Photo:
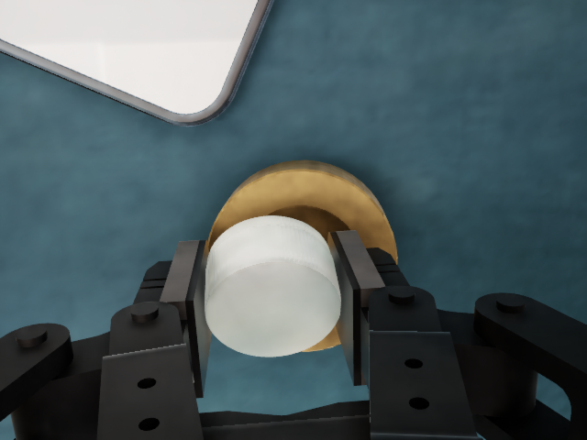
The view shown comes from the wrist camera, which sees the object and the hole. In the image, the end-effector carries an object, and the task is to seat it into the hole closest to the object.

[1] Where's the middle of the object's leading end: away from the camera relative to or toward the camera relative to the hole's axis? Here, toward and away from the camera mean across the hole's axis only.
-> Toward
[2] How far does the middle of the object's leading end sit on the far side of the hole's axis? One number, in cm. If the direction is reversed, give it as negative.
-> -0.30
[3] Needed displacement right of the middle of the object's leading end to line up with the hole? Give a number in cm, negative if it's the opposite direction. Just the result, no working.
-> 0.80
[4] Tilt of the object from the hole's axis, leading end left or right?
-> Left
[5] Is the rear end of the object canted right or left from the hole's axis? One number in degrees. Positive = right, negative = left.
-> 10
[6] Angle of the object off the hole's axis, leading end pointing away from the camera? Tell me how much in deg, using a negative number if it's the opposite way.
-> -22
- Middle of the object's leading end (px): (269, 264)
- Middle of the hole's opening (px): (301, 264)
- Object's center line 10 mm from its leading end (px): (271, 292)
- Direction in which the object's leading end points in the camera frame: [-0.09, -0.61, 0.79]
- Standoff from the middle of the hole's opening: 1.31 cm
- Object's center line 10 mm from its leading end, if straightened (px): (266, 278)
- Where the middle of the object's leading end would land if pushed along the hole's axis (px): (273, 249)
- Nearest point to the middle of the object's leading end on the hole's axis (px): (299, 281)
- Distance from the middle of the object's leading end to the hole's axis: 0.86 cm
